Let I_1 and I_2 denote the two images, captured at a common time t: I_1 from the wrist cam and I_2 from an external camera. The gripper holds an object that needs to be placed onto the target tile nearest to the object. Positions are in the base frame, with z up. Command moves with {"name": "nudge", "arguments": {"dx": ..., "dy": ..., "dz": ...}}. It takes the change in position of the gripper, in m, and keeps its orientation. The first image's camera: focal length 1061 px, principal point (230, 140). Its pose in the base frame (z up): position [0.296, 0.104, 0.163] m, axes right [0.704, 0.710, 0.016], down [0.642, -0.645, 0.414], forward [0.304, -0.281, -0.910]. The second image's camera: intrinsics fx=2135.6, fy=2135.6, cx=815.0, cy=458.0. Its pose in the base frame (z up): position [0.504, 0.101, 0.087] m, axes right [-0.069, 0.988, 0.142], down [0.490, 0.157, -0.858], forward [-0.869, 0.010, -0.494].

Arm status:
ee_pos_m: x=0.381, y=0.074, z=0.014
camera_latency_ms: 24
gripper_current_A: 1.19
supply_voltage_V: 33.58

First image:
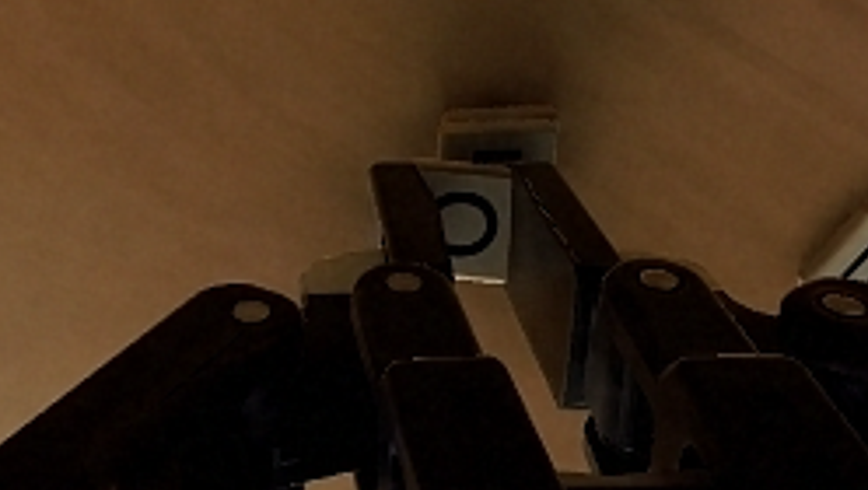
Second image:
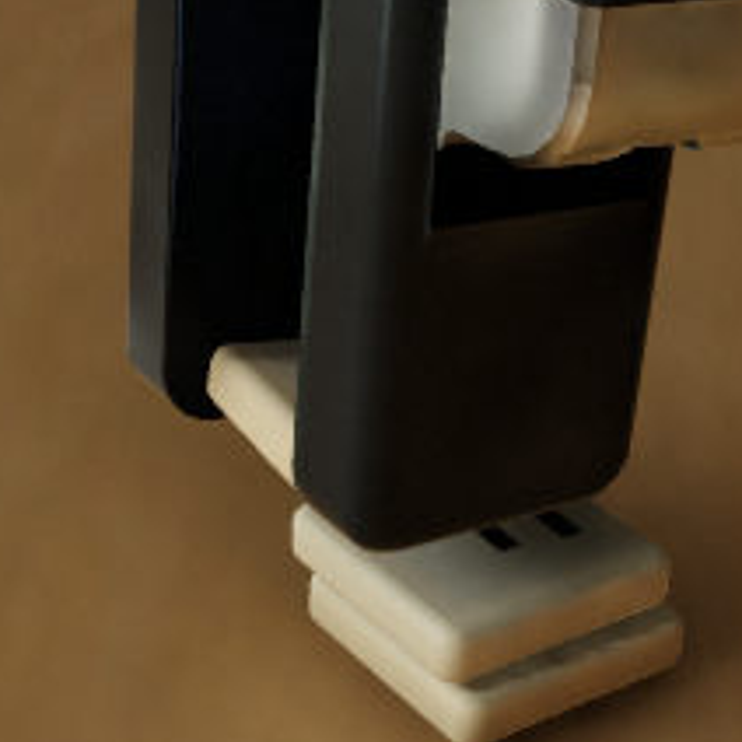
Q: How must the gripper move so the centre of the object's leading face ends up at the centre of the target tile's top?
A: {"name": "nudge", "arguments": {"dx": 0.002, "dy": 0.008, "dz": -0.004}}
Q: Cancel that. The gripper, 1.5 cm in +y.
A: {"name": "nudge", "arguments": {"dx": 0.000, "dy": 0.015, "dz": 0.000}}
